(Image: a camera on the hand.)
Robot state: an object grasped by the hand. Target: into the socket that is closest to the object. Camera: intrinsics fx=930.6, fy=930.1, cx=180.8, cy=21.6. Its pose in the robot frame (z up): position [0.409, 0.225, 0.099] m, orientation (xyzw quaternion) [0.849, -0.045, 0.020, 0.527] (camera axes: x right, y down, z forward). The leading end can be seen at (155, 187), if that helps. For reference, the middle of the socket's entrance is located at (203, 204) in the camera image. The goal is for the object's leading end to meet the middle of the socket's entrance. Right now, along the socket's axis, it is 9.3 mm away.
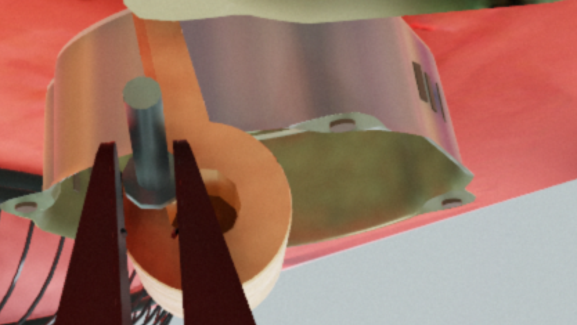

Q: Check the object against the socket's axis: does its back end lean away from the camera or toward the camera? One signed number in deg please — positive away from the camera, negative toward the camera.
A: +10

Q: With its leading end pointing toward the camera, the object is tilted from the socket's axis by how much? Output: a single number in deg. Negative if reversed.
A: +10

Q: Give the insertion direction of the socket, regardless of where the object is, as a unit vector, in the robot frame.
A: [0.00, -1.00, 0.00]

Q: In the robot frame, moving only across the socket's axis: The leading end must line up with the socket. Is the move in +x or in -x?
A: +x

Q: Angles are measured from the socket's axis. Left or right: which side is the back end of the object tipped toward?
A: Right

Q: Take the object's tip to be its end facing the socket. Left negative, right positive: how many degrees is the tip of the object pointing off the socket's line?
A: -3°

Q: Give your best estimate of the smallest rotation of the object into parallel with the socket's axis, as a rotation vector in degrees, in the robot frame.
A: [10, 0, 2]

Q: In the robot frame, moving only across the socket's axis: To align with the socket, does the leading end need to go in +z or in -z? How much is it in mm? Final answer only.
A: -z, 0.4 mm

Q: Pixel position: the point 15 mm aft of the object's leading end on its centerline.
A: (143, 109)

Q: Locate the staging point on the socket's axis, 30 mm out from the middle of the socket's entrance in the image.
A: (190, 105)

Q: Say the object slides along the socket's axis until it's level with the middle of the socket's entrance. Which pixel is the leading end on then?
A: (161, 211)

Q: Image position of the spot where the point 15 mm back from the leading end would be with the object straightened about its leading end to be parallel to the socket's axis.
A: (141, 138)

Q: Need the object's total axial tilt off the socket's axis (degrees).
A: 11°
